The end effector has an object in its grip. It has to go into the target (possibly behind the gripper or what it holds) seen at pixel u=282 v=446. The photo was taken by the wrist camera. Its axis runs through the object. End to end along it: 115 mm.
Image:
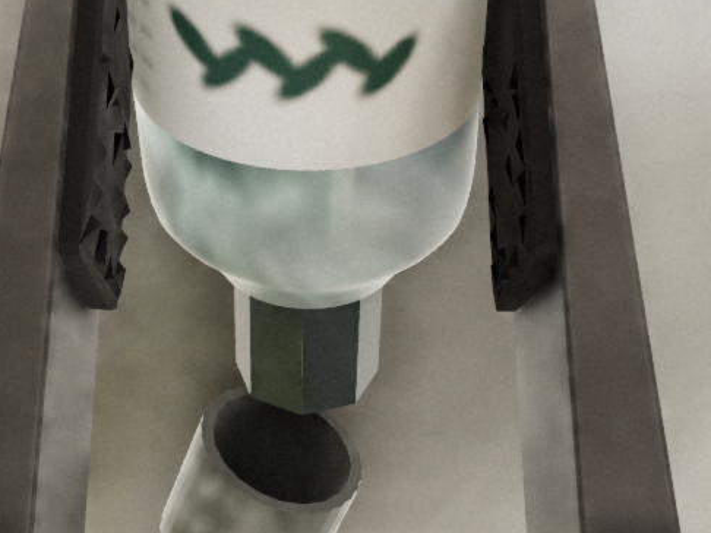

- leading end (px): (306, 366)
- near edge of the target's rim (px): (261, 493)
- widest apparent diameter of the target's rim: 147 px
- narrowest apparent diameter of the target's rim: 97 px
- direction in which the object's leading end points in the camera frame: [0.02, 0.86, 0.50]
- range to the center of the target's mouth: 17.6 cm
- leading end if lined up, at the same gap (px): (317, 371)
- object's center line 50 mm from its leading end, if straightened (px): (447, 57)
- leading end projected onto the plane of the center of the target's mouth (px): (272, 441)
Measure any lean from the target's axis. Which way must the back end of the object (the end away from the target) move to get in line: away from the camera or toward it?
Away from the camera
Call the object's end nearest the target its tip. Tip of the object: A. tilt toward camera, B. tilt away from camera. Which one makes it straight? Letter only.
A
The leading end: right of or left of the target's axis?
left
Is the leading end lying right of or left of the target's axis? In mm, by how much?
left, 2 mm
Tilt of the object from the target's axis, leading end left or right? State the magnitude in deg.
right, 18 deg
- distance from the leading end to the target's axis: 2 mm
